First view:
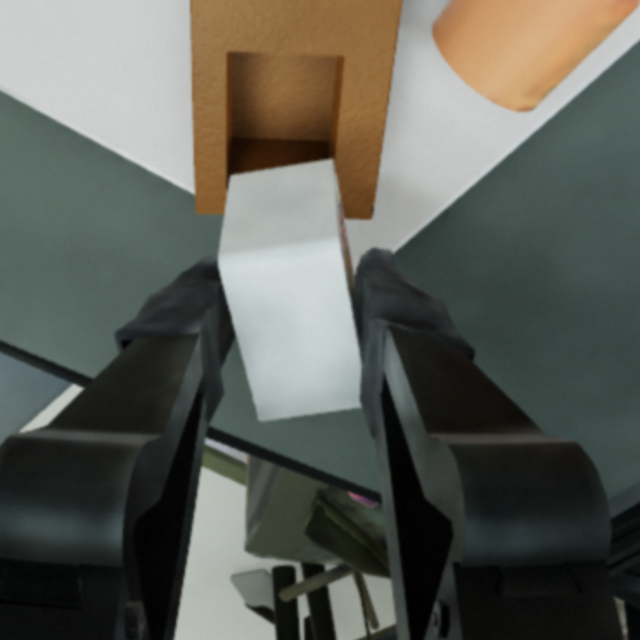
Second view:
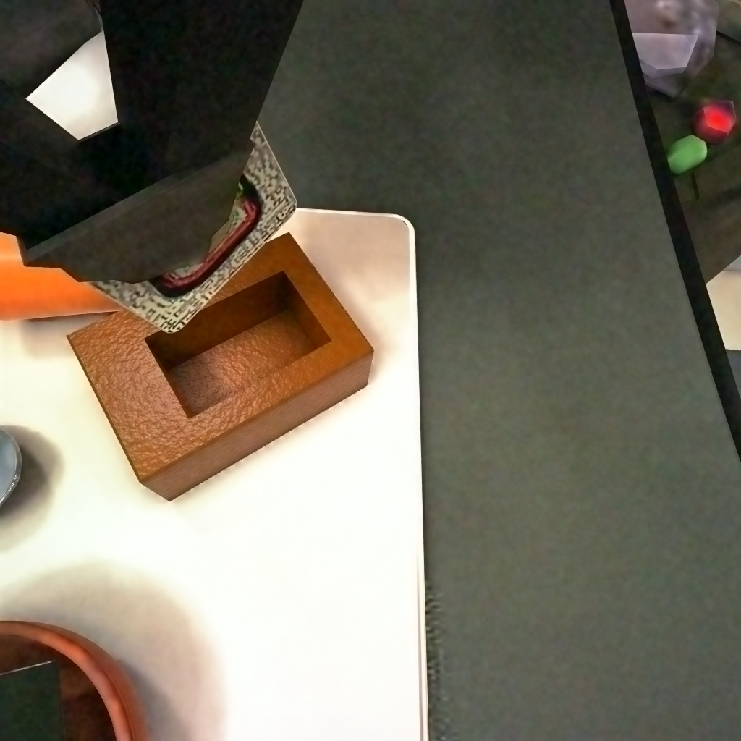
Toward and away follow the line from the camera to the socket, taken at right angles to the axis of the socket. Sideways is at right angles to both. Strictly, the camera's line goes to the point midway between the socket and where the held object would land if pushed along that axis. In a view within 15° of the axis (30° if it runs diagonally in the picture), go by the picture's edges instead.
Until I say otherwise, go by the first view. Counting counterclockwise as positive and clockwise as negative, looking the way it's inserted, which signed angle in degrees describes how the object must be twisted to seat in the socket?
-13°
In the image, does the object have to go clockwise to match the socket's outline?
Yes.
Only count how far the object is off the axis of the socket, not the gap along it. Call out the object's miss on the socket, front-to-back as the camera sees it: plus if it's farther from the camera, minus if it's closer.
+0.7 mm
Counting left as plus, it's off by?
-3.8 mm
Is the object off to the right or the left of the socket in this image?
The right
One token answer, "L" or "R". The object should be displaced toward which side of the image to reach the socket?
L
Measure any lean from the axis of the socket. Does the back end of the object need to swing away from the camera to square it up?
Yes
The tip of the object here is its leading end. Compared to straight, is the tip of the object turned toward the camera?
No
